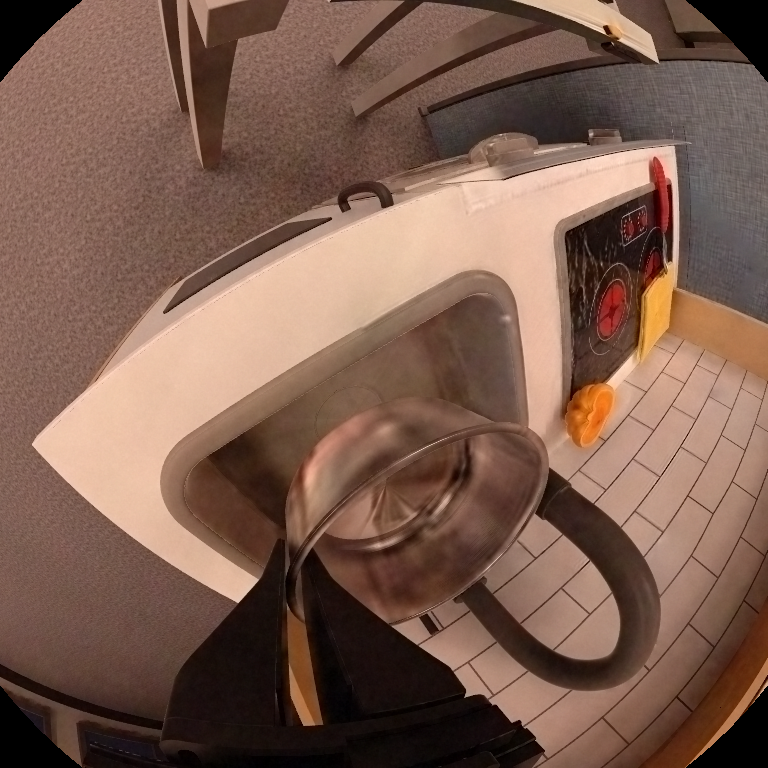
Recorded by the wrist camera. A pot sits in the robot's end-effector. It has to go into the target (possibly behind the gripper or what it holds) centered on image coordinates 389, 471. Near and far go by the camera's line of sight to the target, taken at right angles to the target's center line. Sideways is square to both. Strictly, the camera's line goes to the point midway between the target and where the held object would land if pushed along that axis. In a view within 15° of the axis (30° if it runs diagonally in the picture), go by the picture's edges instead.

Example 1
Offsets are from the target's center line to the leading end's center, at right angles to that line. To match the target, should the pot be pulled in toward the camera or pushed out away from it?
Pushed out

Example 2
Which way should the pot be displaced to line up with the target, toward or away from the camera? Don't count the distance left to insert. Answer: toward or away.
away

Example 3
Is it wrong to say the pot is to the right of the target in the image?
Yes

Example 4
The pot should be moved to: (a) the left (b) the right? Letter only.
b

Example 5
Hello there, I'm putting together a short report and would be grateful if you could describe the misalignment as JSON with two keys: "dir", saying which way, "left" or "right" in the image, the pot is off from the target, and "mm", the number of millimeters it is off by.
{"dir": "left", "mm": 6}
